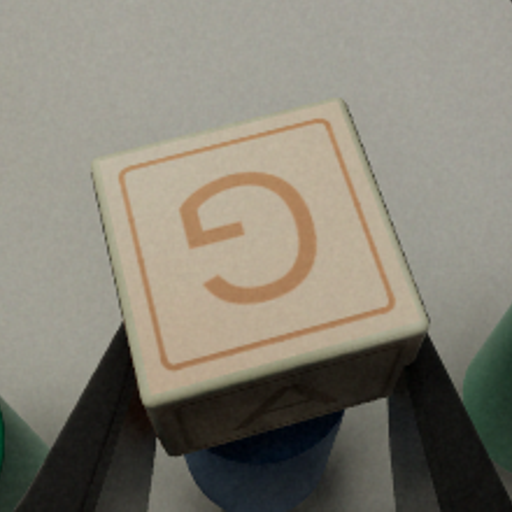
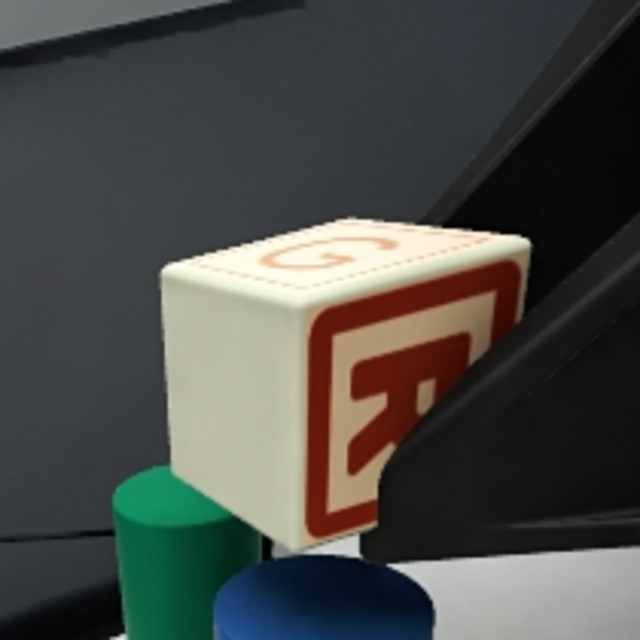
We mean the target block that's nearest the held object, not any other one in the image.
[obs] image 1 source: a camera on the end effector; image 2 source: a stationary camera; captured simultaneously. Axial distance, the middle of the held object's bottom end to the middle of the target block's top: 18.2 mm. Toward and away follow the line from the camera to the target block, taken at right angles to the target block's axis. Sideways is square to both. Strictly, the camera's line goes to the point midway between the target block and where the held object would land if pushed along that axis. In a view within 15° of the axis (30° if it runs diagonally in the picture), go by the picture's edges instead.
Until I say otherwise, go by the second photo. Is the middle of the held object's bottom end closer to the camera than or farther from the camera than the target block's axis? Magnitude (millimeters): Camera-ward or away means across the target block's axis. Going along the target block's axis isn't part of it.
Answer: 0.1 mm closer

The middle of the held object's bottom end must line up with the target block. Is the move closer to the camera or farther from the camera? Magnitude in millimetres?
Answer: 0.1 mm farther

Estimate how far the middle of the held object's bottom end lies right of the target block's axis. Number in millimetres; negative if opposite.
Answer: -0.2

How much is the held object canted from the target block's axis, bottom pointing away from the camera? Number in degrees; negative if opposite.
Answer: -0.6

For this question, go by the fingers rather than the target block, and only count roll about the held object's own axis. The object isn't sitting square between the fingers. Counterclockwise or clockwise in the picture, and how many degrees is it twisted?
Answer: Counterclockwise, 17.8°

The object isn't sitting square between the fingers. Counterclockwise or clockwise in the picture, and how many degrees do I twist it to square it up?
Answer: Clockwise, 17.8°

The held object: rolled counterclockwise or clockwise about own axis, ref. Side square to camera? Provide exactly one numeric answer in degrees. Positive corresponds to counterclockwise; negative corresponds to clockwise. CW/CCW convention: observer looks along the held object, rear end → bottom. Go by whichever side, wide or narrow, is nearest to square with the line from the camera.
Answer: 35.3

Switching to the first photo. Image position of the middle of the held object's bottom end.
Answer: (255, 318)

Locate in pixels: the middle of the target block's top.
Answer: (255, 357)

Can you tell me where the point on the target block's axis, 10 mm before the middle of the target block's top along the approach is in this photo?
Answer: (255, 338)

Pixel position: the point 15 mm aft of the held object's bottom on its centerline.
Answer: (256, 279)

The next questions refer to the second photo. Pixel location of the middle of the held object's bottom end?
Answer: (320, 484)

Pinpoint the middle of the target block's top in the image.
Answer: (319, 602)

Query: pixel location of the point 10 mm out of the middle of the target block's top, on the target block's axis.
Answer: (321, 539)

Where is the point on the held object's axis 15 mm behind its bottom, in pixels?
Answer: (321, 371)

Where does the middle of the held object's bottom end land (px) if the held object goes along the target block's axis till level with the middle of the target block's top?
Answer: (317, 602)

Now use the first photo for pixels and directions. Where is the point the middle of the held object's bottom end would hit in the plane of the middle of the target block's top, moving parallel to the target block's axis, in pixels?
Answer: (255, 355)

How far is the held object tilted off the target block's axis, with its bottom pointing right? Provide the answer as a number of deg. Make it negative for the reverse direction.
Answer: -0.7
